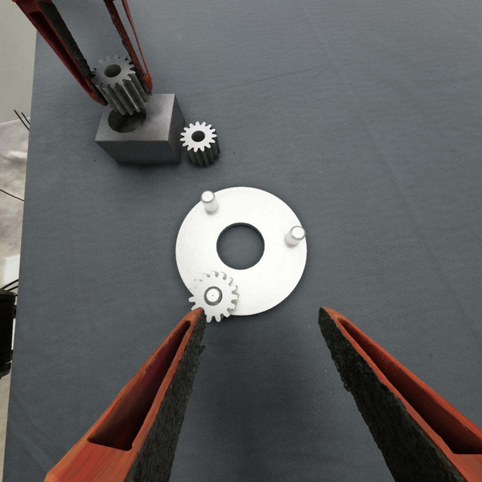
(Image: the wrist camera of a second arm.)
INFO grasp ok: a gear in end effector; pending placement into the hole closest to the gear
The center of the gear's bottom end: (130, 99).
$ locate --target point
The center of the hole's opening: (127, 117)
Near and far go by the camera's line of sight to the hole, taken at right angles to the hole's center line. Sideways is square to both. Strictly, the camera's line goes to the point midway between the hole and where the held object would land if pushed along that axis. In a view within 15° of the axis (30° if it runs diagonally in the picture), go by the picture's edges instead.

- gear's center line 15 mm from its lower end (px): (120, 83)
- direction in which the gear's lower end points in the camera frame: [0.03, 0.24, 0.97]
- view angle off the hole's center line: 56°
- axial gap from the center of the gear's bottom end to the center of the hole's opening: 12.8 mm
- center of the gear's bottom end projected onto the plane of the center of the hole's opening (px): (137, 111)
